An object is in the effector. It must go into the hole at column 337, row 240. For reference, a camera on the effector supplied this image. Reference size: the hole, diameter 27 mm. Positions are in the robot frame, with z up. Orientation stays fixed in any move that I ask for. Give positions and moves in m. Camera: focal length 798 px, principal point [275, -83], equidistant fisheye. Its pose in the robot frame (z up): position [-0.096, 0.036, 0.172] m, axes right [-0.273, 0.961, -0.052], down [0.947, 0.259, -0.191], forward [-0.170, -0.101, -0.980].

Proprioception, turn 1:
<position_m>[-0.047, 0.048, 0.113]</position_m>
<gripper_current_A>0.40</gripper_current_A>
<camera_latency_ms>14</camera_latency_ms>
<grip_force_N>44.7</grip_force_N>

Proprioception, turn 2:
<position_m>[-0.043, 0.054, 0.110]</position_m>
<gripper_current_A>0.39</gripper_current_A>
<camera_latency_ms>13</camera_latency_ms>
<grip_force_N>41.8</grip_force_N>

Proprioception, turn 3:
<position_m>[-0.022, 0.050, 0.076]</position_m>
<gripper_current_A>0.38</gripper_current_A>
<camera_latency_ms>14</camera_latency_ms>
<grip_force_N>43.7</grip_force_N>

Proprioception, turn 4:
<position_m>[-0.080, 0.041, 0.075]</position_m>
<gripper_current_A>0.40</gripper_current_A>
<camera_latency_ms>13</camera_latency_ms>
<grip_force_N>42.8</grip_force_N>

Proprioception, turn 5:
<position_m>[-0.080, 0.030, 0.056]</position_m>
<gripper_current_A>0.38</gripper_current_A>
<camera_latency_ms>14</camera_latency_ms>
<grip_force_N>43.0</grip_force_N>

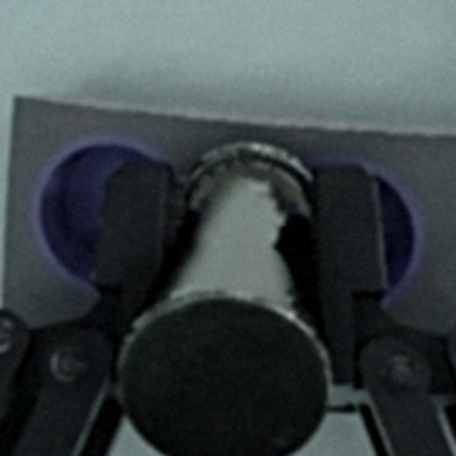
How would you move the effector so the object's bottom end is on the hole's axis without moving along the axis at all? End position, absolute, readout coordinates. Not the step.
[-0.079, 0.046, 0.056]
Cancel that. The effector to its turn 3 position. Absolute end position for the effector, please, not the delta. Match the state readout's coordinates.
[-0.022, 0.050, 0.076]
